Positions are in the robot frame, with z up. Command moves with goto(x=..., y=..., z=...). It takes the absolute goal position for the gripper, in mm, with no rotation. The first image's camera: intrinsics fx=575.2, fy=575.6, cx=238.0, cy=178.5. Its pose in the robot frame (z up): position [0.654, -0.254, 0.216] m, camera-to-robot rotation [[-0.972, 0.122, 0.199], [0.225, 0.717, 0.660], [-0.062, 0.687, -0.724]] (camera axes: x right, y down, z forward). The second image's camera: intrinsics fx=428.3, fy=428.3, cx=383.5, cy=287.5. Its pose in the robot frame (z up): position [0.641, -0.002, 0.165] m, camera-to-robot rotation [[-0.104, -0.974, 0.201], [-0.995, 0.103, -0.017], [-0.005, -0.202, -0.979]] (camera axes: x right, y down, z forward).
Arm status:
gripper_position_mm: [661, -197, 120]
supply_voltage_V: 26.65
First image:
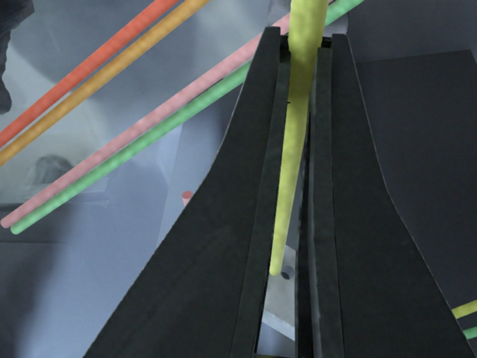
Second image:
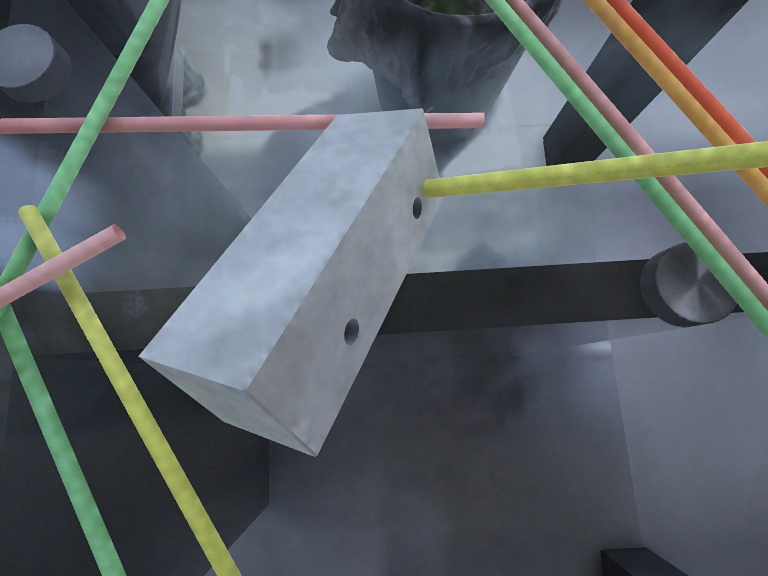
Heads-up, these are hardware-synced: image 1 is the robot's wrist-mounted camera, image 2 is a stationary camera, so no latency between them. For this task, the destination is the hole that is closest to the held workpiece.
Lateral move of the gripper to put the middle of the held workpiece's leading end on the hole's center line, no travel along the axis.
goto(x=654, y=-195, z=120)

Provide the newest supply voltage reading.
26.65 V
